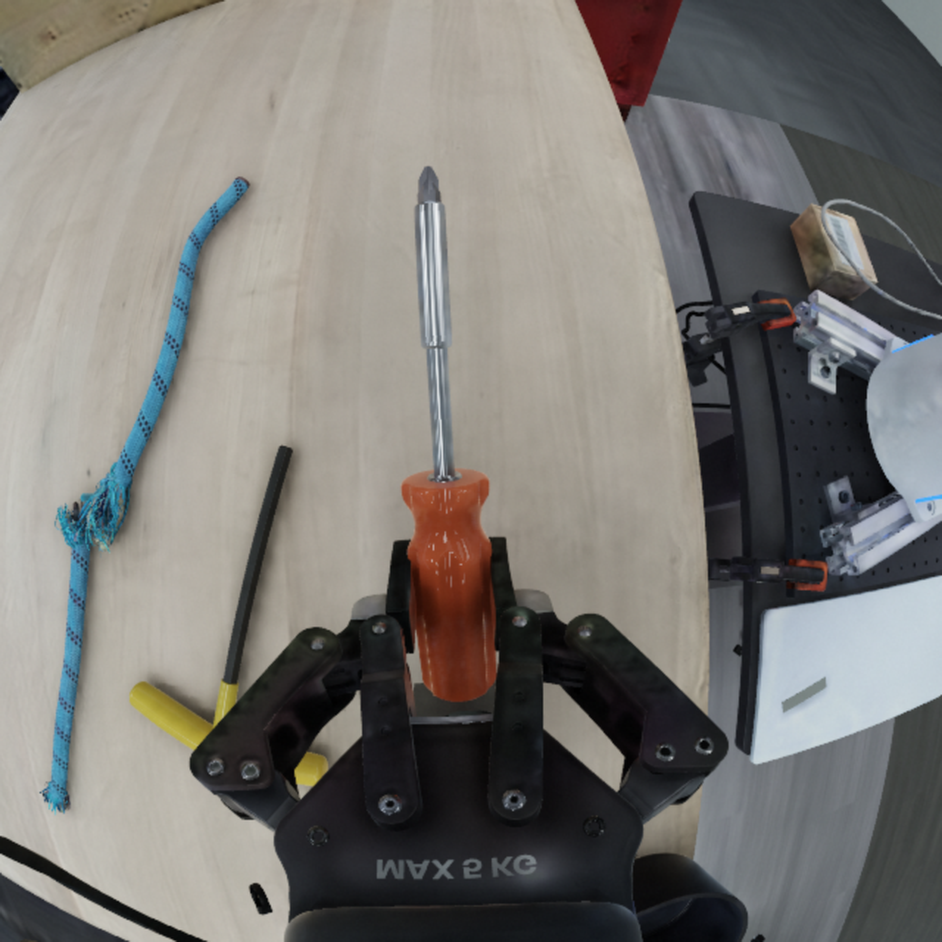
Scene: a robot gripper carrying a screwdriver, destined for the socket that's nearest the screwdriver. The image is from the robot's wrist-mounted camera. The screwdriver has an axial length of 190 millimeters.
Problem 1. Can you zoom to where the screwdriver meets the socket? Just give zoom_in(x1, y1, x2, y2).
zoom_in(330, 390, 730, 790)
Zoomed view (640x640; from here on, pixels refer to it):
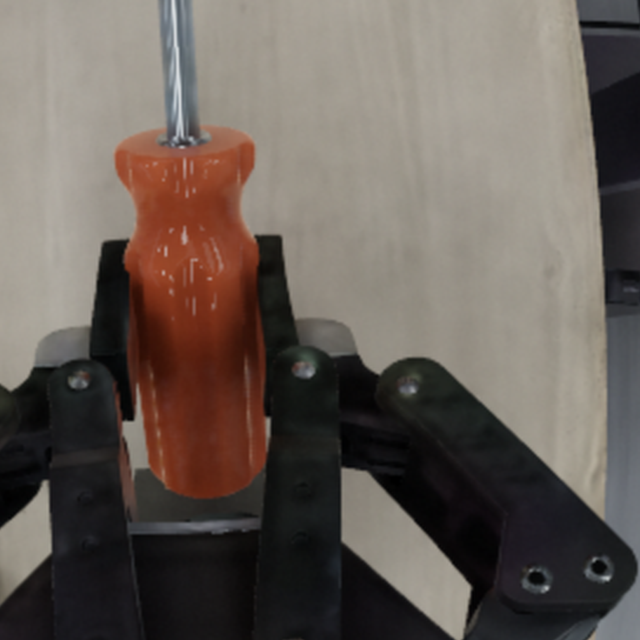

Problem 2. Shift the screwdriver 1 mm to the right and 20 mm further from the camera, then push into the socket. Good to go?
No. That move goes the wrong way. Move the screwdriver 1 mm to the right and 20 mm nearer to the camera. Then guide it straight in.

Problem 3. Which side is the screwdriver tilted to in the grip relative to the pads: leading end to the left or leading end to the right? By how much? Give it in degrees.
0 degrees
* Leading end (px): (208, 468)
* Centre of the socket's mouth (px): (223, 552)
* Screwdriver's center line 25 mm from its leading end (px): (201, 387)
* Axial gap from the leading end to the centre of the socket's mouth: 11 mm
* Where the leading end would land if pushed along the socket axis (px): (211, 499)
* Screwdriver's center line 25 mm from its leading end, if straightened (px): (199, 388)
